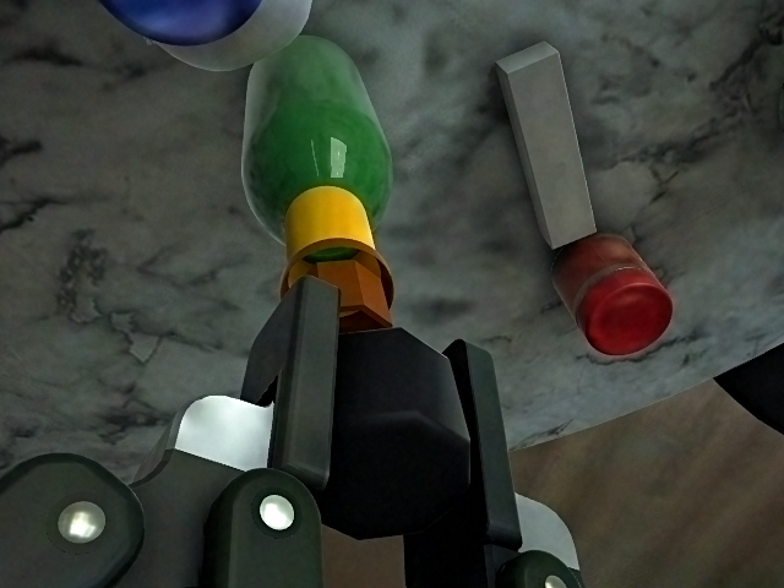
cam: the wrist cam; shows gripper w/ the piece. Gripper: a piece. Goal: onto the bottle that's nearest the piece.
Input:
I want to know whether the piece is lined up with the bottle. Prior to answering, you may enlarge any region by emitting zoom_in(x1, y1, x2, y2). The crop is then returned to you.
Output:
zoom_in(90, 70, 550, 530)
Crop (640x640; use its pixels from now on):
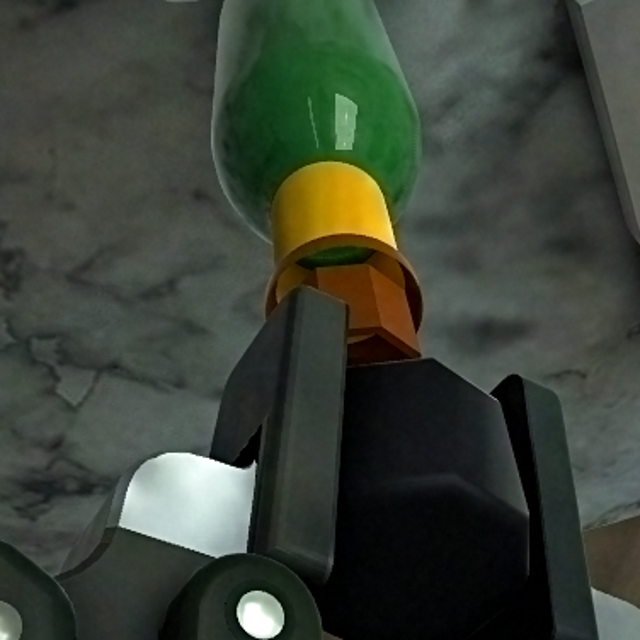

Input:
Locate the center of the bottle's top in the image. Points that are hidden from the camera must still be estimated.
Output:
(355, 382)

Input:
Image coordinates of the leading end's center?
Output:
(395, 438)

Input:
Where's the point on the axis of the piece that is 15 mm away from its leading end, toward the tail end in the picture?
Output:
(405, 531)

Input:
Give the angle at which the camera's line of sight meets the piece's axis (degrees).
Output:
42°

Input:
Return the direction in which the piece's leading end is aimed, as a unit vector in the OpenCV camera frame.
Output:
[-0.09, -0.55, 0.83]

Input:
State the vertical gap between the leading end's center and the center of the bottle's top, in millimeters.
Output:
28 mm

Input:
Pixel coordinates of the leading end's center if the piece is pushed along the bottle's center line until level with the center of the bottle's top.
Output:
(369, 308)

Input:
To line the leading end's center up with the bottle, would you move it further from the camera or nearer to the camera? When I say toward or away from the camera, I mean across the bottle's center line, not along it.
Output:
further

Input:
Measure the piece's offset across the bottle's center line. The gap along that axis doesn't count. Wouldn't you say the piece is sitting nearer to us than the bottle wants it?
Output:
Yes

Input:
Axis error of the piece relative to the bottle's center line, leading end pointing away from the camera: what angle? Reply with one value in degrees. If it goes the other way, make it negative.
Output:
1

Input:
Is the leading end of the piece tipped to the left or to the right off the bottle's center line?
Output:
right

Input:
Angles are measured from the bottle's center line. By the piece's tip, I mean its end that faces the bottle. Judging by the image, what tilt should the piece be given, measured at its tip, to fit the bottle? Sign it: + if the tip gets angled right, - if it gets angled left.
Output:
-3°

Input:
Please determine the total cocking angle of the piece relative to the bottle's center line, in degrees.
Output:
4°
